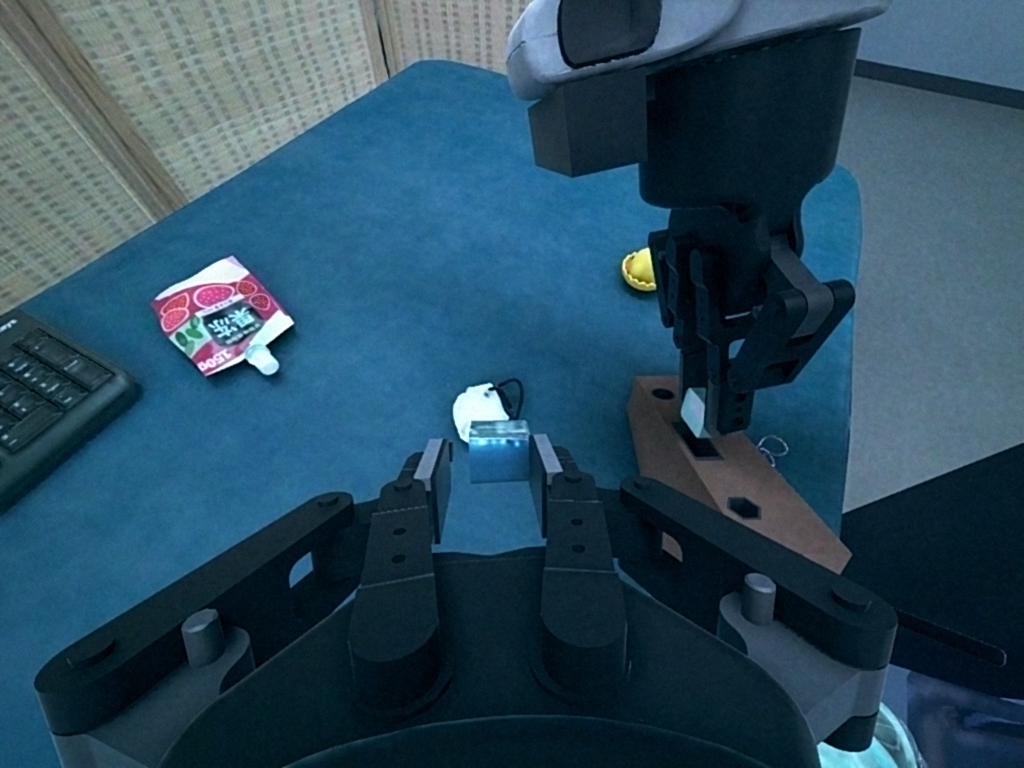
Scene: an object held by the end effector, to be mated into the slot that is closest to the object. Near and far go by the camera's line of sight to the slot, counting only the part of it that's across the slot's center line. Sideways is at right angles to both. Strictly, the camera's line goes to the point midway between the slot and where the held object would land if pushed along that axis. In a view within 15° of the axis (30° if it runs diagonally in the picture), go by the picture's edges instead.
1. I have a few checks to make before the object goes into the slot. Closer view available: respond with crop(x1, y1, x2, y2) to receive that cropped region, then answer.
crop(640, 370, 750, 480)
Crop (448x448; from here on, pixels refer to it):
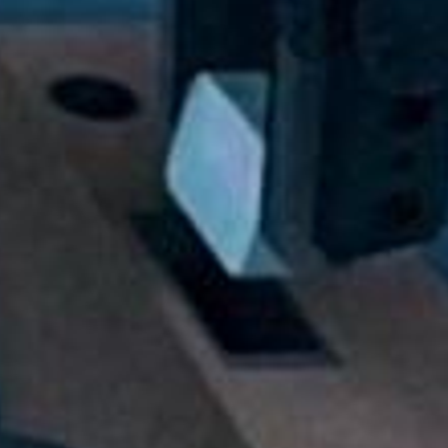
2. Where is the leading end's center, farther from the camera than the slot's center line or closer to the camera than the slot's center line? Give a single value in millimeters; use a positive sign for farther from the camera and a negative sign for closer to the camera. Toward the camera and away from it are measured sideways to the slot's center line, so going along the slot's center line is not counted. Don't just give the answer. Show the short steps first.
Leading end at (229, 228), slot at (227, 285)
Gap along the axis ≈ 3.6 mm
Pushed straight in, it lands at (223, 247)
Its miss has a component of 34.9 px farther from the camera
Scale that way ≈ 3.62 px/mm
Offset = 34.9 / 3.62 = 9.6 mm
Answer: 9.6
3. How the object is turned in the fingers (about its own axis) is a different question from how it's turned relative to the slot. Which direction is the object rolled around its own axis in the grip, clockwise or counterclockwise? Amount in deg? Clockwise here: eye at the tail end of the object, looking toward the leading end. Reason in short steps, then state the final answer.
Across its leading end, its midline runs from (197, 229) to (260, 227)
Square in the fingers, that would run from (198, 230) to (260, 226)
So it's rolled about 1° clockwise
Answer: 1° clockwise
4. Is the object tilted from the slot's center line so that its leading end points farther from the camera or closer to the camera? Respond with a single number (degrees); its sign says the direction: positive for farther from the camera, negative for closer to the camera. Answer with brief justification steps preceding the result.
Leading end at (229, 228)
20 mm back along its center line: (261, 117)
If it were straight, that would be at (260, 114)
The difference has a component of 2.0 px closer to the camera
At about 3.25 px/mm, that's 2.0 / 3.25 = 0.6 mm
Its tail end leans asin(0.6 / 20) = 2° that way, so its leading end points farther from the camera
Answer: 2
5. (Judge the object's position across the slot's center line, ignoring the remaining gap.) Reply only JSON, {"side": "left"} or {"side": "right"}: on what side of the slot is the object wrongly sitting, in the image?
{"side": "left"}
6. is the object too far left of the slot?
yes
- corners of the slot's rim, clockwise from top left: (139, 224), (227, 223), (324, 351), (226, 354)
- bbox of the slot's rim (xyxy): [139, 223, 324, 354]
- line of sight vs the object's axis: 57°
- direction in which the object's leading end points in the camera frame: [0.00, 0.86, 0.52]
